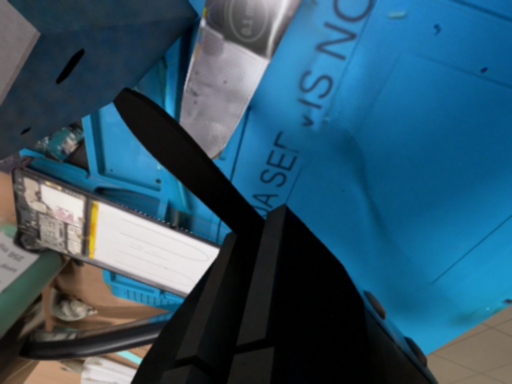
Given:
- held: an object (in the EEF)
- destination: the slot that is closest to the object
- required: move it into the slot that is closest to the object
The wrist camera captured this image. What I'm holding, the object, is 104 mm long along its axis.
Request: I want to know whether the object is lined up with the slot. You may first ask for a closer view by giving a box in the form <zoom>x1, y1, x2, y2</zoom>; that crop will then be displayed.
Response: <zoom>0, 0, 280, 280</zoom>
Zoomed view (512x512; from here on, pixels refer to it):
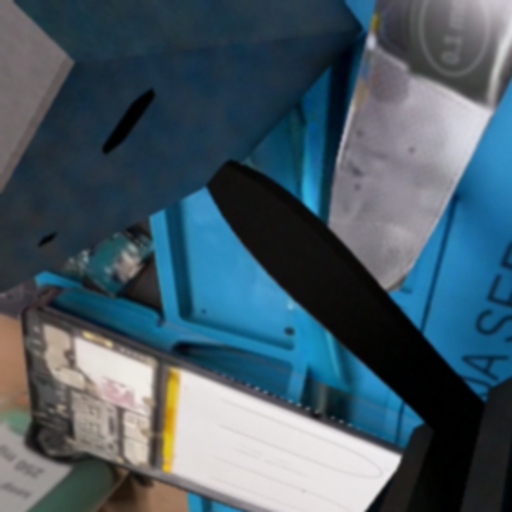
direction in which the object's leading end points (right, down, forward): [-0.63, -0.70, -0.33]
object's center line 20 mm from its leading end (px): [339, 295]
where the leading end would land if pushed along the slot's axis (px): [130, 82]
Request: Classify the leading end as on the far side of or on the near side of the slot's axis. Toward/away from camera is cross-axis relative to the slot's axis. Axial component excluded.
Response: near side
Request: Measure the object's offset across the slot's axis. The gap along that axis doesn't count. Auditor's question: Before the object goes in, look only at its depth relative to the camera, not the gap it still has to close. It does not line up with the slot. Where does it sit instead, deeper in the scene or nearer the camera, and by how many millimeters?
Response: Nearer the camera, 8.7 mm
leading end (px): [219, 172]
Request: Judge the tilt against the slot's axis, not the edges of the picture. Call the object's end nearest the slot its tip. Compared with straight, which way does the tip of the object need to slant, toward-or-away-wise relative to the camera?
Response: Toward the camera
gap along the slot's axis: 1.19 cm
